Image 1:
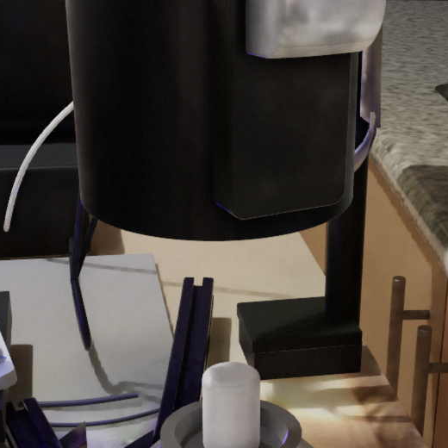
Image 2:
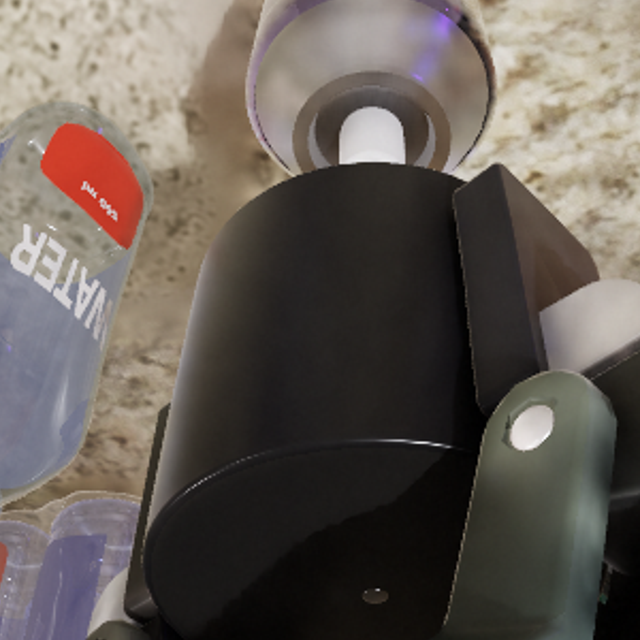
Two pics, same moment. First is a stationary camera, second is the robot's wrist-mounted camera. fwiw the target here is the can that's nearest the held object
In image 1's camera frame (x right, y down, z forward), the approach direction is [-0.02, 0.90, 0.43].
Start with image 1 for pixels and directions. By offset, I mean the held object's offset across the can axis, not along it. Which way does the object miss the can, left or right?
left
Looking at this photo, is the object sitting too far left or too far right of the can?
It's sitting too far left.
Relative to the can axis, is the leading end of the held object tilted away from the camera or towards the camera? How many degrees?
0°
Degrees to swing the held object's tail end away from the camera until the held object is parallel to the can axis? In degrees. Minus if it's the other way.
0
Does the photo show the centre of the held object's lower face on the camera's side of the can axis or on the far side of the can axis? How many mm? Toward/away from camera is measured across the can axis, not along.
0.9 mm to the far side
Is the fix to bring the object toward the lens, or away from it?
Toward the lens, 0.9 mm.
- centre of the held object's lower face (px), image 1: (217, 193)
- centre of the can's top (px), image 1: (231, 372)
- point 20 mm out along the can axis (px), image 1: (230, 283)
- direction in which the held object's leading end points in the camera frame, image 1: [-0.02, 0.90, 0.44]
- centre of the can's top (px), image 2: (372, 182)
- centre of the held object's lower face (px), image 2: (374, 314)
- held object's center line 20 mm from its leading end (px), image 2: (375, 415)
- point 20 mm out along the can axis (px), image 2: (372, 251)
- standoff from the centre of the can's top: 38.2 mm
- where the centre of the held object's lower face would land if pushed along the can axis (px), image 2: (373, 170)
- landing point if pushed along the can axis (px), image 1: (219, 370)
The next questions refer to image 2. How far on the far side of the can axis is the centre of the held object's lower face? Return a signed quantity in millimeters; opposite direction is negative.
-2.6
